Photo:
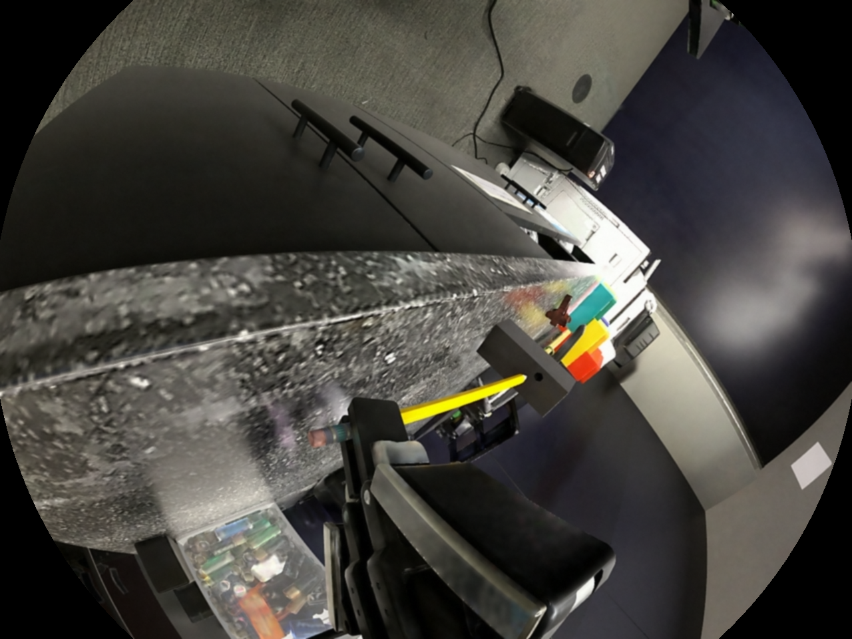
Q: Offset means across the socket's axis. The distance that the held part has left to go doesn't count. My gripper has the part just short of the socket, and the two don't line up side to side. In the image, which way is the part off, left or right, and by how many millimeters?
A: Left, 9.9 mm
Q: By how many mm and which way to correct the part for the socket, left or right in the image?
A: 9.9 mm right
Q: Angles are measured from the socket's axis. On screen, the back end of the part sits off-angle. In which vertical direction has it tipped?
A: Up
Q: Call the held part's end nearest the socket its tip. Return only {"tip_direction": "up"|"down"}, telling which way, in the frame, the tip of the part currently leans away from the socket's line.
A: {"tip_direction": "down"}
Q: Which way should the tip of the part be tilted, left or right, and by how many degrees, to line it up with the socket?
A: Left, 4 degrees
